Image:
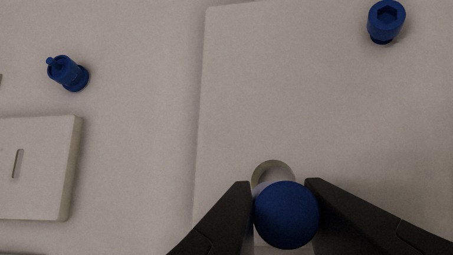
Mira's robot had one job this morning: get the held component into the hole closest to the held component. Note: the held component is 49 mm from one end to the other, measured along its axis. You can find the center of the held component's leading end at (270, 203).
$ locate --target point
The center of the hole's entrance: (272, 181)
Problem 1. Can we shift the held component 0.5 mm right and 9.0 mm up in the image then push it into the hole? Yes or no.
No. Tilt the held component's top 12° left and 10° up in the image, pivoting on its bottom. Then make that move, and guide it straight in.
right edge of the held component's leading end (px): (292, 202)
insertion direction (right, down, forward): [0.24, 0.30, 0.92]
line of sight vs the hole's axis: 12°

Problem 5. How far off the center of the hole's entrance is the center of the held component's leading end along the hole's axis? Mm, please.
Unclear when looking along the axis: roughly 0 to 9 mm. A look from the side would settle it.
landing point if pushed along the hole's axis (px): (272, 205)
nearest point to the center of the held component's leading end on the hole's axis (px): (270, 178)
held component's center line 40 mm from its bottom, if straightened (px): (249, 186)
